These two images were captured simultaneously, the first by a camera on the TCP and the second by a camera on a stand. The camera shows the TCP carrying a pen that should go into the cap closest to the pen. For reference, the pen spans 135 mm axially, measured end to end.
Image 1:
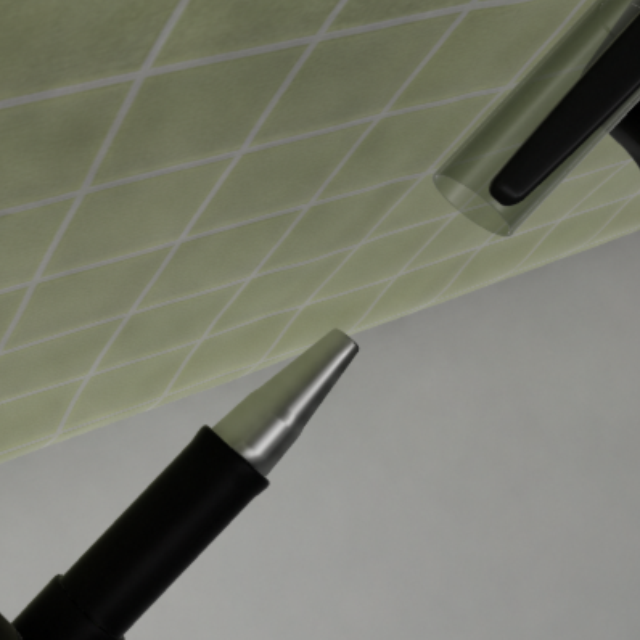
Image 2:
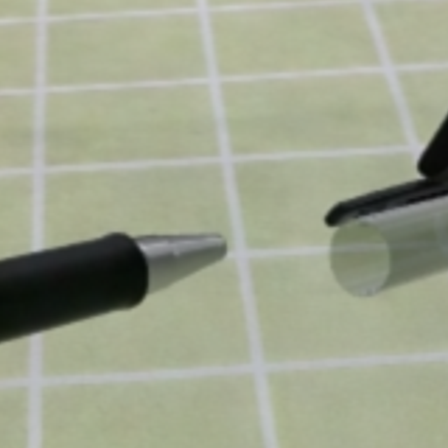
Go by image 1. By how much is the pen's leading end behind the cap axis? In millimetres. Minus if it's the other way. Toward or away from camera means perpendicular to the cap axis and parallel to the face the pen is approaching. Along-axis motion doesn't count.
-7
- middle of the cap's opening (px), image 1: (471, 205)
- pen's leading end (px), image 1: (348, 337)
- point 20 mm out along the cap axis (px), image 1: (333, 352)
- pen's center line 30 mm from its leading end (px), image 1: (136, 559)
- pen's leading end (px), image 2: (218, 246)
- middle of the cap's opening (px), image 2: (359, 258)
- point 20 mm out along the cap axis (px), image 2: (253, 288)
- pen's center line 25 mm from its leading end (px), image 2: (57, 286)
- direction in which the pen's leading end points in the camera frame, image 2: [0.73, -0.29, 0.62]
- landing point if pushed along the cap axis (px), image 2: (319, 222)
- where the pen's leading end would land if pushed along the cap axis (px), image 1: (486, 190)

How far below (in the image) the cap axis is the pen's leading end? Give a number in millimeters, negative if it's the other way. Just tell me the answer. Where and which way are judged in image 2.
-6

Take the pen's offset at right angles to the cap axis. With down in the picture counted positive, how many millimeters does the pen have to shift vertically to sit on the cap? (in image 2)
6 mm
